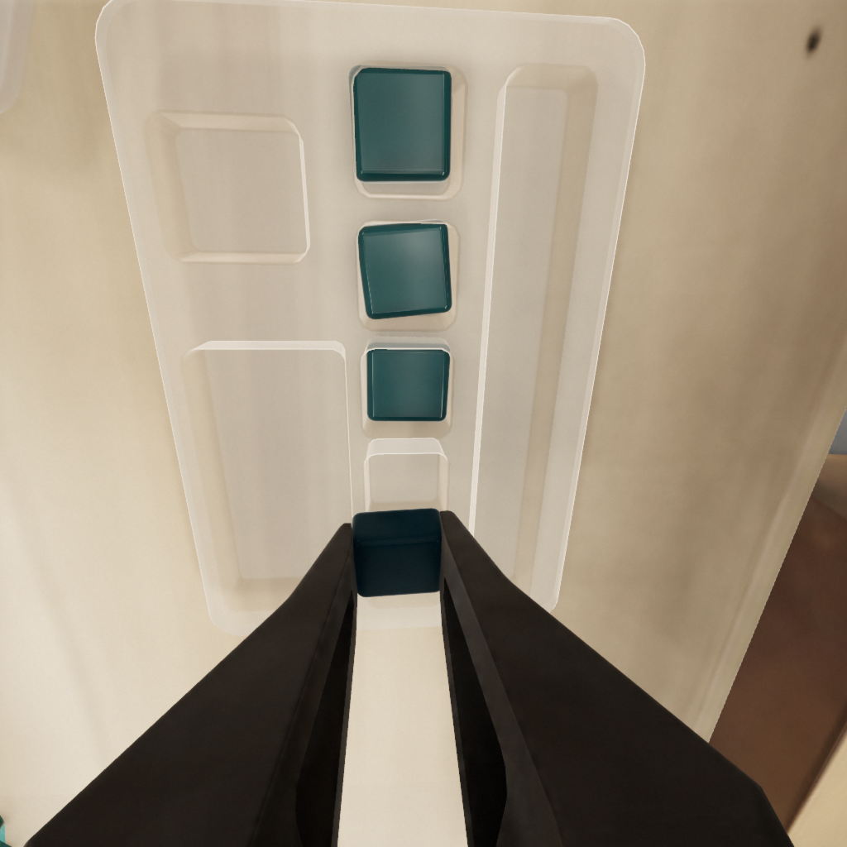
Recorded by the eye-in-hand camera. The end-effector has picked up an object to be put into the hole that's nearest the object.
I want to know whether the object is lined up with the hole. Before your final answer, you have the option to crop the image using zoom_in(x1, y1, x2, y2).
zoom_in(320, 430, 510, 620)
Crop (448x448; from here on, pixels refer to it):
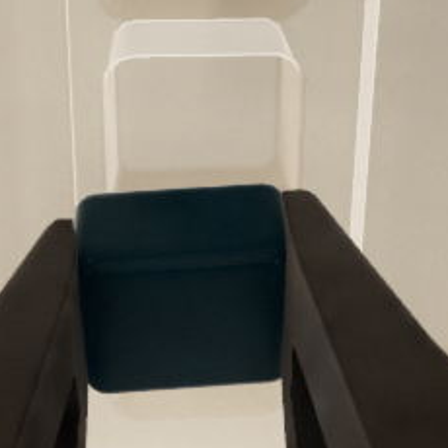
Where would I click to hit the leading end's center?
(182, 251)
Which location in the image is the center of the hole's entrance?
(203, 149)
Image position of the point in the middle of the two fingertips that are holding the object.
(182, 250)
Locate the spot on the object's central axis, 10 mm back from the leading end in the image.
(186, 331)
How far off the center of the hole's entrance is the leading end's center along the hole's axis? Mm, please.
15 mm
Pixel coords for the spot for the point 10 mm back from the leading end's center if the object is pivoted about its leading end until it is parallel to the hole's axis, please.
(186, 315)
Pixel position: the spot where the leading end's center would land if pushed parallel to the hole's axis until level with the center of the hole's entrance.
(178, 170)
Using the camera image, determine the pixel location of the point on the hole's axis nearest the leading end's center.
(210, 227)
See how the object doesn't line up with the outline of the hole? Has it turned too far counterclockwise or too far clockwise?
counterclockwise
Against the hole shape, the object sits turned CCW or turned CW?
CCW
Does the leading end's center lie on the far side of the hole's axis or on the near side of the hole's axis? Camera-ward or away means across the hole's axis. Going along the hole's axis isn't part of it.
Far side
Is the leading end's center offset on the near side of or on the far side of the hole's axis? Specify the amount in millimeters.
Far side, 3 mm
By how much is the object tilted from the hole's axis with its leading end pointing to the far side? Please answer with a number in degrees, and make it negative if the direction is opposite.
-11
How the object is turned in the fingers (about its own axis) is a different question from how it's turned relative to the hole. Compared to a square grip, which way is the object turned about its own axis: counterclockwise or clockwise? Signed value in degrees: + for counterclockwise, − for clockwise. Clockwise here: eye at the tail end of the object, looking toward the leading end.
+1
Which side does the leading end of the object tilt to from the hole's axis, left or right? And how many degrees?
Right, 1°
